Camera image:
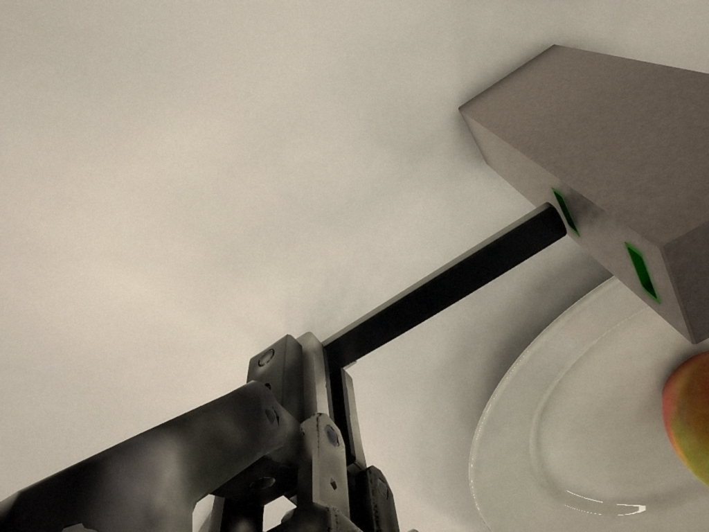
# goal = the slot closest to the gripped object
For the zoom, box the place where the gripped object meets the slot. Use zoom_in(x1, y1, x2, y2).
zoom_in(380, 150, 590, 360)
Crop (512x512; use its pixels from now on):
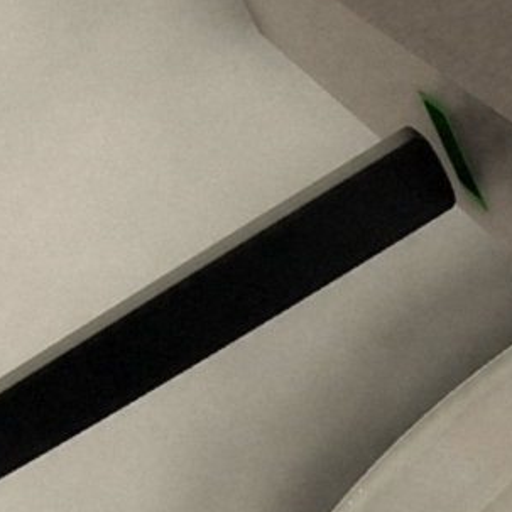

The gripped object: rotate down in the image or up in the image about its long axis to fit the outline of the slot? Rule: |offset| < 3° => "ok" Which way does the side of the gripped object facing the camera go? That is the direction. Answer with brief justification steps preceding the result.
Across its leading end, its midline runs from (418, 124) to (455, 198)
Matched to the slot, that would run from (419, 125) to (455, 198)
So it's rolled about 1° up in the image
Final answer: ok

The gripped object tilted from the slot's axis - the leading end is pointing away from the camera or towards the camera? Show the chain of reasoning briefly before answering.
Leading end at (437, 162)
50 mm back along its center line: (58, 387)
If it were straight, that would be at (56, 387)
The difference has a component of 1.7 px away from the camera
At about 1.2 px/mm, that's 1.7 / 1.2 = 1.4 mm
Its tail end leans asin(1.4 / 50) = 2° that way, so its leading end points towards the camera
Final answer: Towards
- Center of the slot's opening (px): (452, 150)
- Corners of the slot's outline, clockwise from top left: (422, 97), (443, 113), (483, 202), (461, 183)
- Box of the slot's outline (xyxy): [422, 97, 483, 202]
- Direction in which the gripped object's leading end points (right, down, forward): [0.83, -0.52, -0.21]
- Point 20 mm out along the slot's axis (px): (291, 245)
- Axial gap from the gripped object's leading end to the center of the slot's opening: 1.7 mm
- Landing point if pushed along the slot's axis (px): (451, 154)
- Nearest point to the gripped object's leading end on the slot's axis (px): (438, 158)
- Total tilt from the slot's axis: 2°
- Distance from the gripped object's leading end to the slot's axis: 1.6 mm
